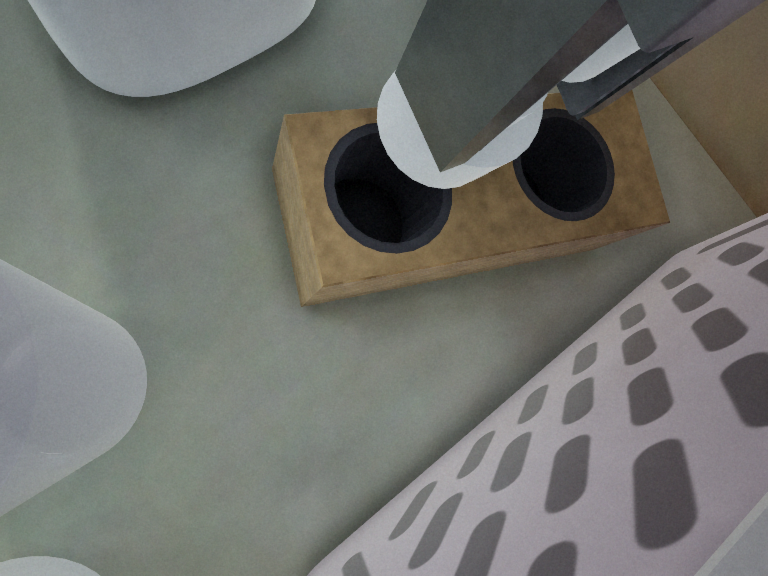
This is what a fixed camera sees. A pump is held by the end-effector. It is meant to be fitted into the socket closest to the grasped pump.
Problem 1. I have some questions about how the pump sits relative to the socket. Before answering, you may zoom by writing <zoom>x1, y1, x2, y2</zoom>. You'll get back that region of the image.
<zoom>220, 0, 510, 290</zoom>
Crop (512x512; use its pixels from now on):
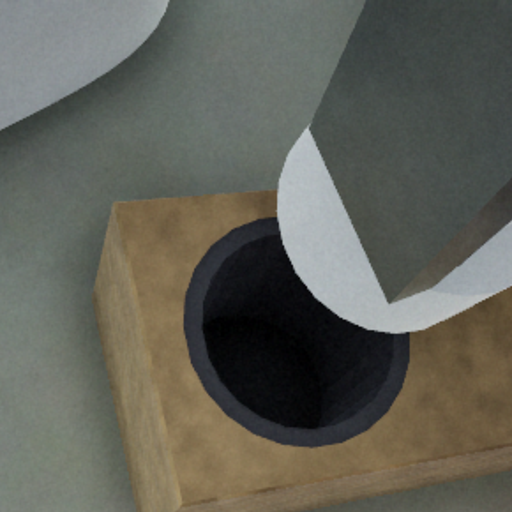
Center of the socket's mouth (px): (300, 329)
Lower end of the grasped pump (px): (385, 219)
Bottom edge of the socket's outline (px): (300, 429)
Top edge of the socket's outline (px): (300, 234)
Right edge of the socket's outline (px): (395, 339)
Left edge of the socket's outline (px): (200, 319)
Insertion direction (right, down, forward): [-0.28, 0.16, 0.95]
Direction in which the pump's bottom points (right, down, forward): [-0.31, 0.09, 0.95]
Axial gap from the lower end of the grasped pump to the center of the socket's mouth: 26.1 mm
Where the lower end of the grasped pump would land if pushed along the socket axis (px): (311, 308)
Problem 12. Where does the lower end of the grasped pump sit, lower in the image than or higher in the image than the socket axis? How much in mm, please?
3.2 mm higher
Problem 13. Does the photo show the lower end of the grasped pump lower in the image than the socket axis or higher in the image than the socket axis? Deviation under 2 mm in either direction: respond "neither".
Higher
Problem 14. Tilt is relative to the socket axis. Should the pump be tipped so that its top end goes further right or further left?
left
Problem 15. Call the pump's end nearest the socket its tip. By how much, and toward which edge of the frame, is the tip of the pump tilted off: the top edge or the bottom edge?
4° toward the top edge
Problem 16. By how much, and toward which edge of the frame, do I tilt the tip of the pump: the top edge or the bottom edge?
4° toward the bottom edge
